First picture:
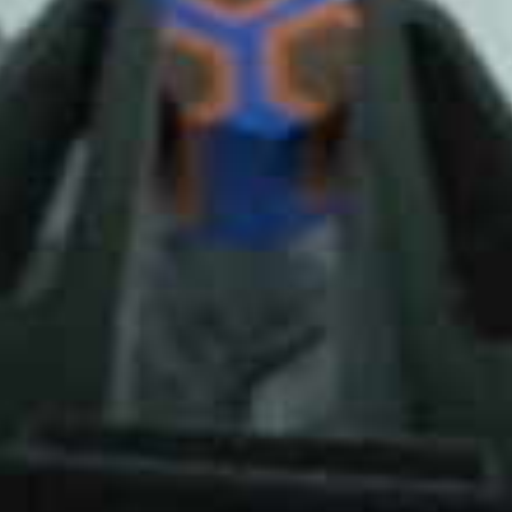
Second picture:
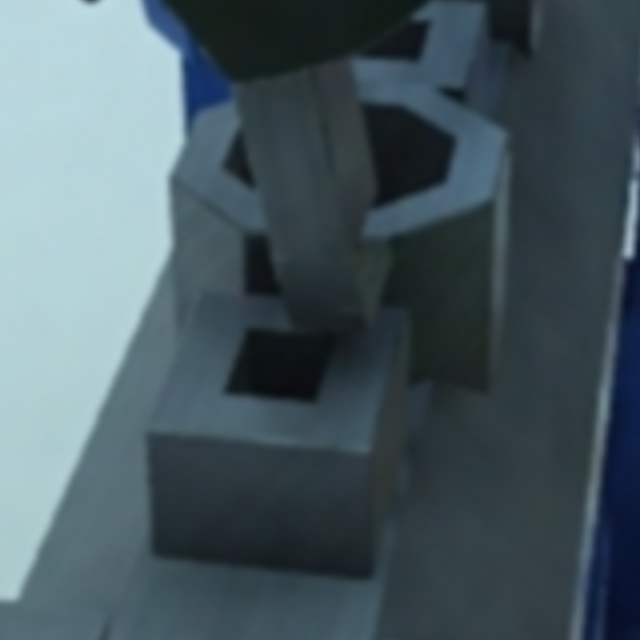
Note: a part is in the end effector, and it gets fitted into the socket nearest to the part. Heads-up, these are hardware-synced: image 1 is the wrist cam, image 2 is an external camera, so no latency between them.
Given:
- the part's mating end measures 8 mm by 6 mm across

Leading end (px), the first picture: (230, 329)
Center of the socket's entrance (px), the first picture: (213, 258)
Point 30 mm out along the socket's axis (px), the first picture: (221, 129)
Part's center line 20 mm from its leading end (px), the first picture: (240, 210)
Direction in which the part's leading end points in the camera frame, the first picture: [-0.05, 0.57, 0.82]
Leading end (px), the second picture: (341, 296)
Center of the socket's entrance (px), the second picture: (280, 364)
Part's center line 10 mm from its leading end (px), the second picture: (318, 190)
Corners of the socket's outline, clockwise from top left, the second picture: (246, 327), (337, 335), (316, 404), (221, 395)
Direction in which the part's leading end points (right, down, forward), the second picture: [0.22, 0.75, 0.62]
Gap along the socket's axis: 2 mm
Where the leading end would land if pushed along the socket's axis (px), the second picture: (341, 315)
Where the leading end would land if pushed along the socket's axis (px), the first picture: (229, 334)
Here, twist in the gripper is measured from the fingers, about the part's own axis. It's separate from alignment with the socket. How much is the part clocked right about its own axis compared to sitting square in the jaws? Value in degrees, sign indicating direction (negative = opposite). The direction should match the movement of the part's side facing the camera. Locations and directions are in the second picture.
35
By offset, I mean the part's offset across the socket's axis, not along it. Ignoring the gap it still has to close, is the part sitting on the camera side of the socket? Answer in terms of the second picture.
No
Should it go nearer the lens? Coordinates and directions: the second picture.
Yes
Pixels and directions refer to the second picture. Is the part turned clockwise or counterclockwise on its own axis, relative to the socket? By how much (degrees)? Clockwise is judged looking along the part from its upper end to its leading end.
5° clockwise
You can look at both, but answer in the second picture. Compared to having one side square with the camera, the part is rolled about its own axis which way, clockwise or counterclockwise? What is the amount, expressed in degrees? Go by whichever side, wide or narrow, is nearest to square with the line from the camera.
22° clockwise
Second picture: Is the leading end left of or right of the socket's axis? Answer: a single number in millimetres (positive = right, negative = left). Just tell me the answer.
4
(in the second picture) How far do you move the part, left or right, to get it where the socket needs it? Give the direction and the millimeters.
4 mm left
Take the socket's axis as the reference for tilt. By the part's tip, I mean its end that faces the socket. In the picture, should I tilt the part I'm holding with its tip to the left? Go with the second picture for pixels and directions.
Yes
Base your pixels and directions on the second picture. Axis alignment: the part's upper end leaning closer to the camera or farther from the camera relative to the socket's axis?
Closer
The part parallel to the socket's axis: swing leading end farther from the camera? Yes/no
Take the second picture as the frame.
No
